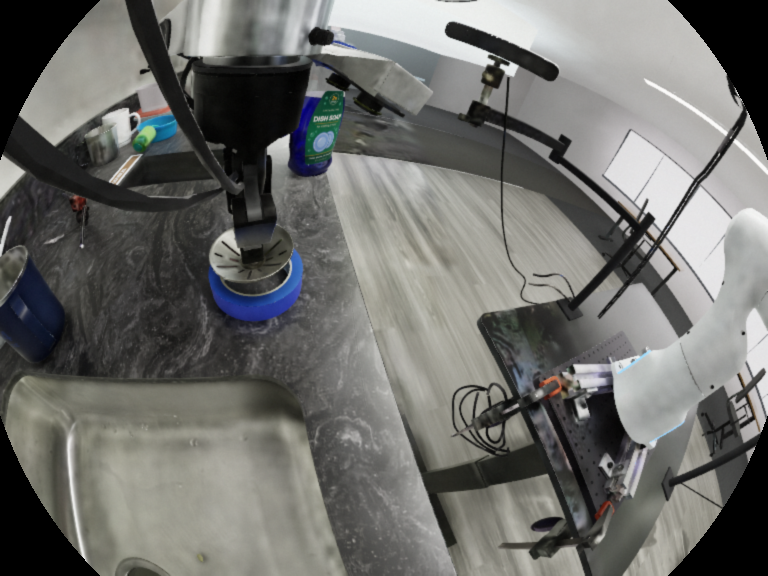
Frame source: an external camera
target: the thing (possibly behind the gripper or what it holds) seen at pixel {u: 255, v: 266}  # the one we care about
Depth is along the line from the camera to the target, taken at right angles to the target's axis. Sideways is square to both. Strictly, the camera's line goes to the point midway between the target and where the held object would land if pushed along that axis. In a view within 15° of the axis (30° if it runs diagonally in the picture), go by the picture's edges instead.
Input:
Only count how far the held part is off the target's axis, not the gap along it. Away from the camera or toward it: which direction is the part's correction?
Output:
Away from the camera.
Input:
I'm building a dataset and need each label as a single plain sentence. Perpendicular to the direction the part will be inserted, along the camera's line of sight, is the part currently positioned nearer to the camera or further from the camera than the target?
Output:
It is positioned nearer to the camera.
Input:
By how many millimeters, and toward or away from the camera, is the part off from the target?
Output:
9 mm toward the camera.
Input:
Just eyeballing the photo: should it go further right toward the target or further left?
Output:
It should go further right.
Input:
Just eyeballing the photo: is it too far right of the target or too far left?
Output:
It's too far left.
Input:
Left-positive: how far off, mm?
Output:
2 mm
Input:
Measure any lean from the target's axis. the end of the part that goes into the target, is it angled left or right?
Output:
right
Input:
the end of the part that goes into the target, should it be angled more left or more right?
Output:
left
